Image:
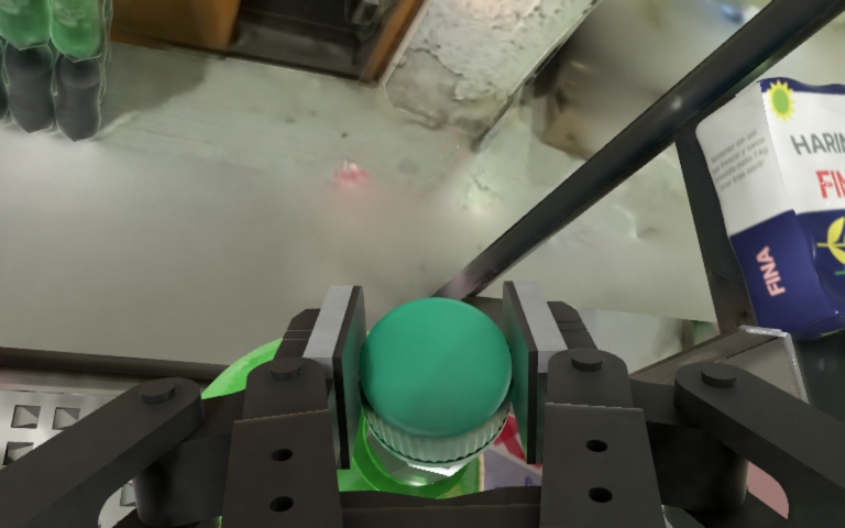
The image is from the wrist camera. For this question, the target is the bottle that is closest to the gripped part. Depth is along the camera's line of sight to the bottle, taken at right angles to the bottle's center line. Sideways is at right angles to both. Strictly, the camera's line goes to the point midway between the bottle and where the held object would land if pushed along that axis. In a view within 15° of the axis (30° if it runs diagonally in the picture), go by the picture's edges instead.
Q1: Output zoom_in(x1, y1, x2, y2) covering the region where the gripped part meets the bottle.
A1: zoom_in(260, 238, 550, 528)
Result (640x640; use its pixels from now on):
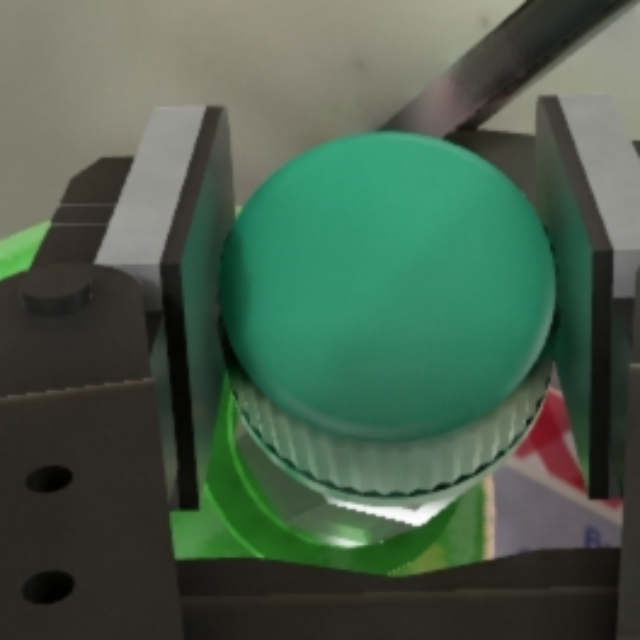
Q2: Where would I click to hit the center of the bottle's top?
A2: (391, 398)
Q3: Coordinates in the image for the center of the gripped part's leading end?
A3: (389, 345)
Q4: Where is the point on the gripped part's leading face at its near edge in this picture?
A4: (256, 442)
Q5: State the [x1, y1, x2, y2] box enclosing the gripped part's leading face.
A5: [228, 200, 552, 507]
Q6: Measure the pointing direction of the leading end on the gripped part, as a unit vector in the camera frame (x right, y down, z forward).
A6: [0.03, 0.53, 0.85]
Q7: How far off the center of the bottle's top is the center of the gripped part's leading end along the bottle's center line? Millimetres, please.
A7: 12 mm
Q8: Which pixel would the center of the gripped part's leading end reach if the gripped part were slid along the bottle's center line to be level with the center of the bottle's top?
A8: (341, 375)
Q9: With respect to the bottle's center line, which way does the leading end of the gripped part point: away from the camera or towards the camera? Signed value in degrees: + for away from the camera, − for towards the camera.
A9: +18
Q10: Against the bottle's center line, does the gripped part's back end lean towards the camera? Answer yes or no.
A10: yes
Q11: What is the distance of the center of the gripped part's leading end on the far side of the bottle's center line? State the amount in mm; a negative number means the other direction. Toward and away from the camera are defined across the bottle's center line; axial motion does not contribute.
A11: -4
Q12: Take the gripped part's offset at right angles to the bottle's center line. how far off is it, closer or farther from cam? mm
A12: closer, 4 mm
